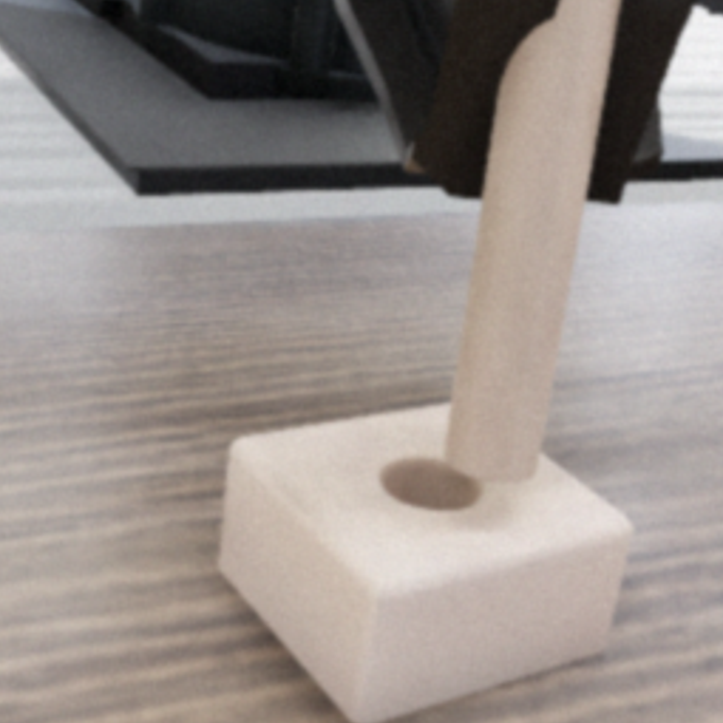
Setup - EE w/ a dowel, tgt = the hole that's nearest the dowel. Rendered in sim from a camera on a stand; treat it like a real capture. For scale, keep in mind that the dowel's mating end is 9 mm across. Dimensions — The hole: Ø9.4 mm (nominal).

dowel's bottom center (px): (489, 463)
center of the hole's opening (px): (431, 480)
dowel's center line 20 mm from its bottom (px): (525, 259)
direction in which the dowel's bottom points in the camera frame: [-0.15, 0.92, 0.36]
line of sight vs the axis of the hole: 61°
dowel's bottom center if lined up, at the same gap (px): (438, 438)
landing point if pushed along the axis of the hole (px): (482, 505)

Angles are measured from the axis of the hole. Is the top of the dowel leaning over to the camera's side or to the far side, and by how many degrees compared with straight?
To the far side, 5 degrees.

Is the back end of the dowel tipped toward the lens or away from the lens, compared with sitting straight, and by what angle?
Away from the lens, 5°

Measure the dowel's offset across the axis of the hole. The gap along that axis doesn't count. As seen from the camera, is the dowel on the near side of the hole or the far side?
near

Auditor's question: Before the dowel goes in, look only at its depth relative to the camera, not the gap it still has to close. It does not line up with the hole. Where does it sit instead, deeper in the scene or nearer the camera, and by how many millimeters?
Nearer the camera, 3.2 mm
